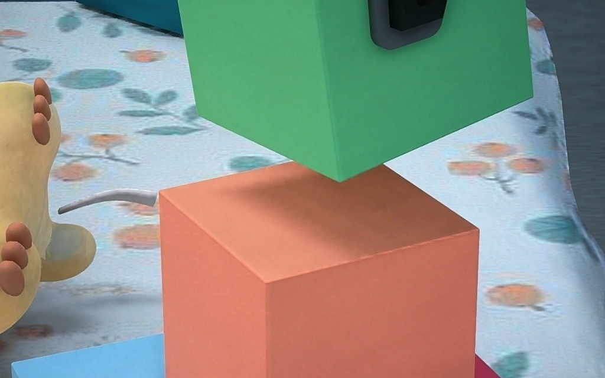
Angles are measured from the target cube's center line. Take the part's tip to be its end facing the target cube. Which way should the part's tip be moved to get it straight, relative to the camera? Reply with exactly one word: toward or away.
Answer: toward
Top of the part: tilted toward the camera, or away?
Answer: Toward
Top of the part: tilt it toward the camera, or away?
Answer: Away
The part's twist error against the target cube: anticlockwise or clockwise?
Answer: The twist error is anticlockwise.
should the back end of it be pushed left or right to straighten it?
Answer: right
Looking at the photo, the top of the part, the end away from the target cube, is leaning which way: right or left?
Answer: left
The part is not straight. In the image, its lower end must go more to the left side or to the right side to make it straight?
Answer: left
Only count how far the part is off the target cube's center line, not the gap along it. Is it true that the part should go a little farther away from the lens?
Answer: No
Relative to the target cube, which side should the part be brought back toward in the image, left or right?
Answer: Left
